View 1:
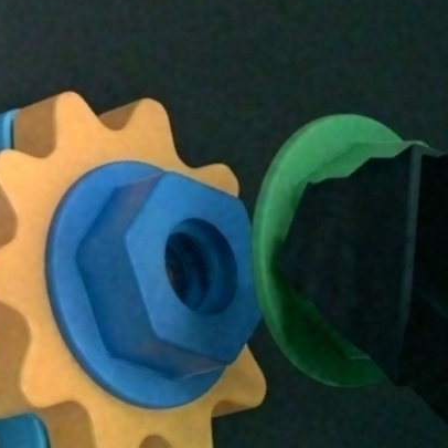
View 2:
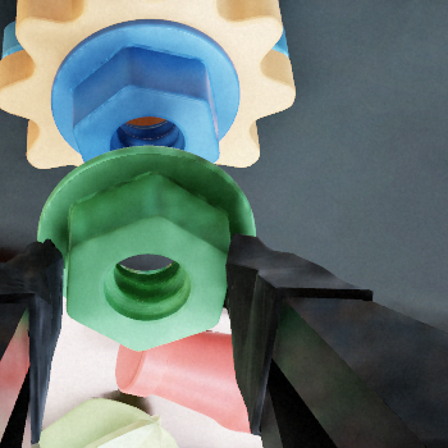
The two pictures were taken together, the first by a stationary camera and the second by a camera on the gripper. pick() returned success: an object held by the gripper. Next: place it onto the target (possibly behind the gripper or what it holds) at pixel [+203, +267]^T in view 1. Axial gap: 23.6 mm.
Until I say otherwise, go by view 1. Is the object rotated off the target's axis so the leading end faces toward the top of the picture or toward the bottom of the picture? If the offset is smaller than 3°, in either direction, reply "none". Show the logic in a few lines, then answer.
Leading end at (341,250)
10 mm back along its center line: (402,249)
If it were straight, that would be at (400,233)
The difference has a component of 15.9 px toward the bottom of the picture
At about 8.11 px/mm, that's 15.9 / 8.11 = 2.0 mm
Its tail end leans asin(2.0 / 10) = 12° that way, so its leading end points toward the top of the picture
Answer: Up
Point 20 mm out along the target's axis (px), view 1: (312,235)
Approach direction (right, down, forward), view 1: [-0.61, 0.24, 0.75]
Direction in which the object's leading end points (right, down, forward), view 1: [-0.64, 0.04, 0.77]
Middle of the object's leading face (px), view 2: (145,237)
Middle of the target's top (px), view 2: (147,146)
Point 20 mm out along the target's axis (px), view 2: (151,232)
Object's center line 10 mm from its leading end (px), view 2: (146,278)
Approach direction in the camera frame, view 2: [0.00, -0.83, 0.55]
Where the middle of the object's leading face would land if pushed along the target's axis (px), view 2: (141,134)
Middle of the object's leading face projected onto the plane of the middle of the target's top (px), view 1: (211,287)

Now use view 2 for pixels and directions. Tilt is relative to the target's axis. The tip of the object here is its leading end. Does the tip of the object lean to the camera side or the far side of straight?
It leans to the far side, by 11°.

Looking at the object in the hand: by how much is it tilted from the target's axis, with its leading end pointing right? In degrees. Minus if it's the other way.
0
